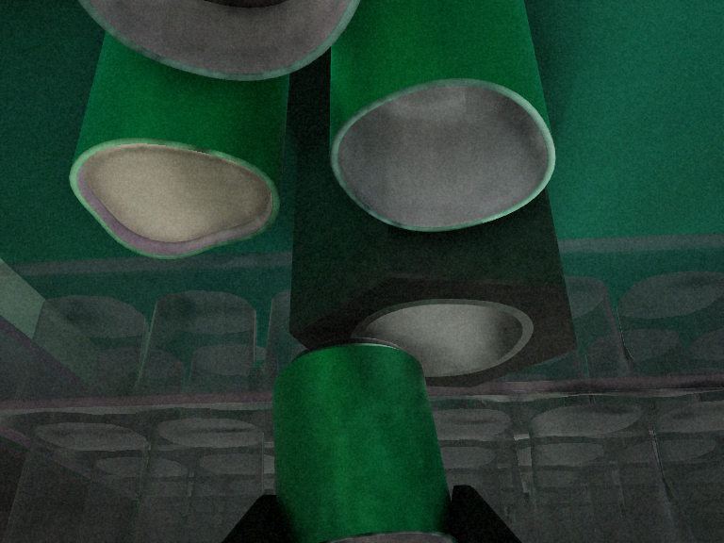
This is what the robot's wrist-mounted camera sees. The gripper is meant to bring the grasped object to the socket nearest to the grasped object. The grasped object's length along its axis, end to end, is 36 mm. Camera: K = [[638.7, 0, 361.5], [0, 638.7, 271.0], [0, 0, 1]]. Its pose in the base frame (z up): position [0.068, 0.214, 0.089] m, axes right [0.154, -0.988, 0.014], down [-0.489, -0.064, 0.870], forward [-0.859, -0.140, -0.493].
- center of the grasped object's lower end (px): (345, 371)
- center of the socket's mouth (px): (438, 342)
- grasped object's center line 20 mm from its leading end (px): (357, 471)
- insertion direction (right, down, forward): [-0.01, -0.87, 0.49]
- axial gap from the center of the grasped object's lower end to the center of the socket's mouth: 3 mm
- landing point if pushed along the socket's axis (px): (345, 354)
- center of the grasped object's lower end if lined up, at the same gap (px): (439, 359)
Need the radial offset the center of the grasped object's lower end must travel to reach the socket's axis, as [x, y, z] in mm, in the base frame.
[7.9, -16.5, 0.0]
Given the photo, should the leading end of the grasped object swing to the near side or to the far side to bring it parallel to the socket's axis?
near side
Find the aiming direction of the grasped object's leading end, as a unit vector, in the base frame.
[-0.20, 0.08, -0.98]
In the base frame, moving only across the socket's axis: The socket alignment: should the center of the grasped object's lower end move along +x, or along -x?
+x
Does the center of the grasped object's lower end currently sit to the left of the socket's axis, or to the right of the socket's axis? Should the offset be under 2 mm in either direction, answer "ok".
left
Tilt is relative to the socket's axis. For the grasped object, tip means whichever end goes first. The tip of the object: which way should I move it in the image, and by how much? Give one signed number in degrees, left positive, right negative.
-7°
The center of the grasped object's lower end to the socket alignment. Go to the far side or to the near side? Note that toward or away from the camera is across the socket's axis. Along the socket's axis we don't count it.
near side
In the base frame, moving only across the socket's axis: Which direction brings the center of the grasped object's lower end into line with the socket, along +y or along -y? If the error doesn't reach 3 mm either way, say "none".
-y
